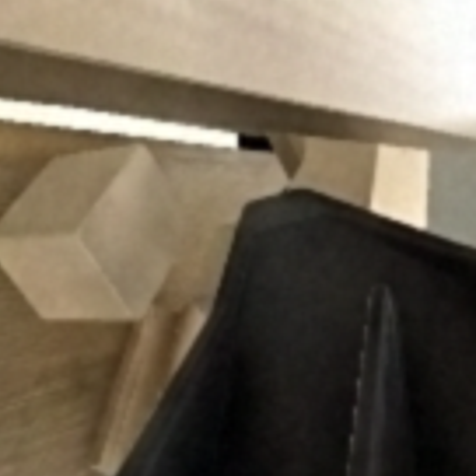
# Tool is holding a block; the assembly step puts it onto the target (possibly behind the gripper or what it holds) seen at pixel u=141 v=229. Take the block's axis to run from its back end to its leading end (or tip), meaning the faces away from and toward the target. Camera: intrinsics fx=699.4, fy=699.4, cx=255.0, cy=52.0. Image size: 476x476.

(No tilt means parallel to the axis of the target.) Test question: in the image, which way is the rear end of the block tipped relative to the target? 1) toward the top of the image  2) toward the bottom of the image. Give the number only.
1

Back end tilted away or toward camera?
away
